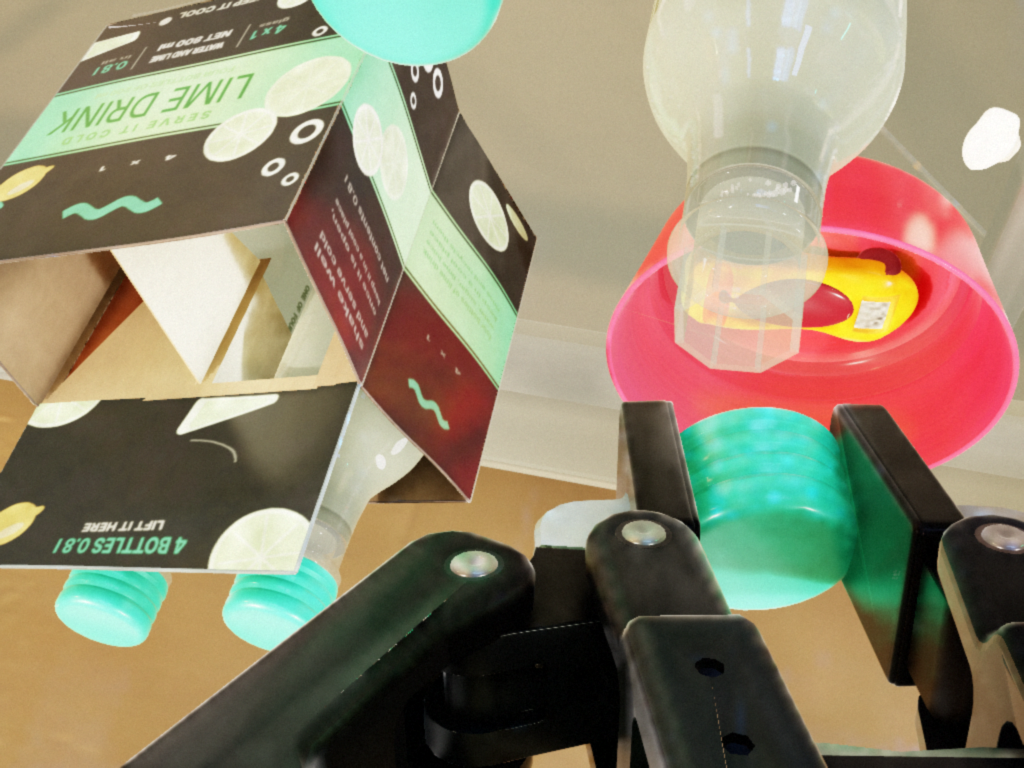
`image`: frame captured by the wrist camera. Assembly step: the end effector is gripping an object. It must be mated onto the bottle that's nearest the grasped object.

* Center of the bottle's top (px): (736, 330)
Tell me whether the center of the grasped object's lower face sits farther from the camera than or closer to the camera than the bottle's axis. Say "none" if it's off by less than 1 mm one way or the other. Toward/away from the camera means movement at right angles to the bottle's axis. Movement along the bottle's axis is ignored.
Farther
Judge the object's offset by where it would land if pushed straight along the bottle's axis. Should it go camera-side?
Yes.
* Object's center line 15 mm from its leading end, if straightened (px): (736, 554)
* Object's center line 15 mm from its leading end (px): (762, 551)
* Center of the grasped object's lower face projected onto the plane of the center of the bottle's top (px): (760, 339)
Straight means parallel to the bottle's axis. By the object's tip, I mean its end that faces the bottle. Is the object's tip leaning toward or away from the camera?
It's leaning away from the camera.
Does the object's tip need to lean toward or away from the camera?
It needs to lean toward the camera.
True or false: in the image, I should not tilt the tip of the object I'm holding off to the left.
True
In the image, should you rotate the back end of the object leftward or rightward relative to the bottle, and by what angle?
Leftward, 13°
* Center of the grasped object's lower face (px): (746, 464)
